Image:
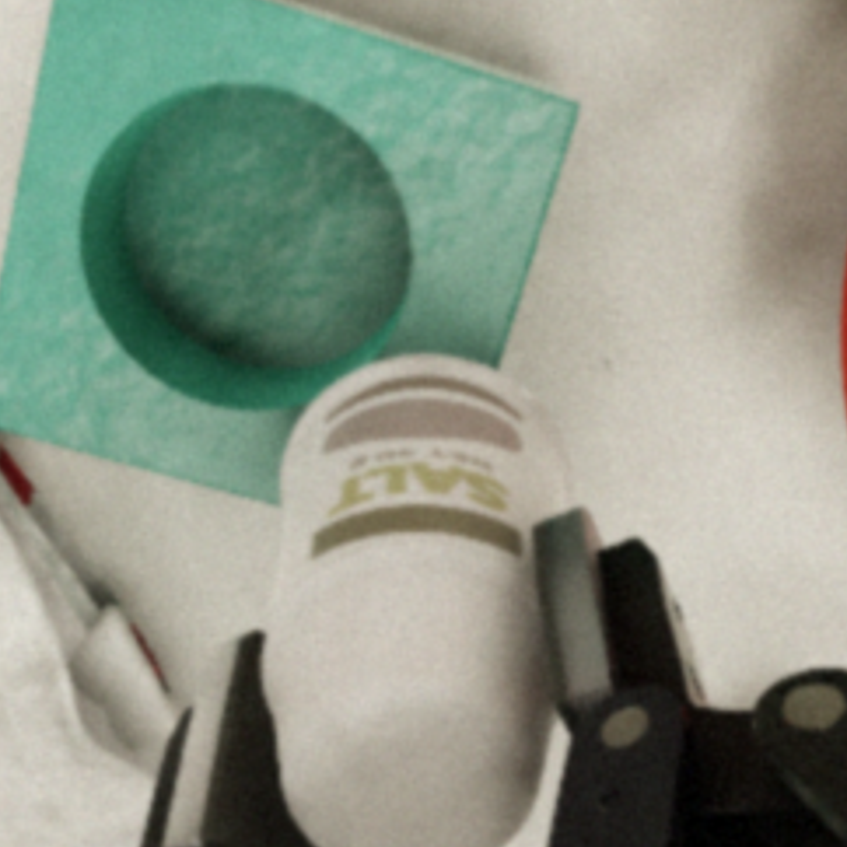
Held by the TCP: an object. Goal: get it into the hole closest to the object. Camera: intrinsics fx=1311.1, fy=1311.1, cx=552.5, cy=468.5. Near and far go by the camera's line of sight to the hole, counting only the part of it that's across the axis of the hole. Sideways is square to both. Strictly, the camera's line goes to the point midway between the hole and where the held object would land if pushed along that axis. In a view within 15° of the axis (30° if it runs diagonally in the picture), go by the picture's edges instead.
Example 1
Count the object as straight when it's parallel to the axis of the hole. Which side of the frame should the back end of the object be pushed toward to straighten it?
Left
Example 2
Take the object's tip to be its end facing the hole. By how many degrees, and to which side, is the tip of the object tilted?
4° to the left
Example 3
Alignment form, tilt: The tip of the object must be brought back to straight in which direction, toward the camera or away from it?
The tip must be brought back 8° away from the camera.
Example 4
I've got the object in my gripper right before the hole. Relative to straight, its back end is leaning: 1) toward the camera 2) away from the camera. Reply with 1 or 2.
2
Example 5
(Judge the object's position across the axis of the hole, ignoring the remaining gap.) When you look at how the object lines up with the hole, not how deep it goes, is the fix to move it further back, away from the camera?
No
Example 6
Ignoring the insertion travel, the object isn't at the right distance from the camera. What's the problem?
It's too far from the camera.
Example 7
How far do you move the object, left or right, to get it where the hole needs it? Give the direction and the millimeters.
39.8 mm left
